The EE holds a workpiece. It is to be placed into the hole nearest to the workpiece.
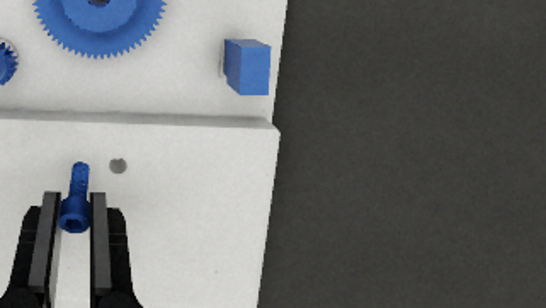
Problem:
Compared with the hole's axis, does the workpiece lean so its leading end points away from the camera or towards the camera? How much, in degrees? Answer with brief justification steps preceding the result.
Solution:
If it were straight, the workpiece would be seen about 32° from end-on
It's seen about 49° from end-on
Its rear end leans 49 - 32 = 17° away from the camera, so its leading end points towards the camera
Answer: towards, 17 degrees

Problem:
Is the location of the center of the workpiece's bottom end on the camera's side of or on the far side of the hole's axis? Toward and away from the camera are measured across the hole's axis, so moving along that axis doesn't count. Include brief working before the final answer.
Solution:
Leading end at (81, 167), hole at (117, 165)
Gap along the axis ≈ 10.7 mm
Pushed straight in, it lands at (82, 155)
Its miss has a component of 9.4 px towards the camera
Scale that way ≈ 1.84 px/mm
Offset = 9.4 / 1.84 = 5.1 mm
Answer: camera's side
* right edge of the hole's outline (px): (126, 166)
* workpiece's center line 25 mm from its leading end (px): (75, 216)
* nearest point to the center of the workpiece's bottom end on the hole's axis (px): (118, 178)
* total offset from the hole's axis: 18.3 mm
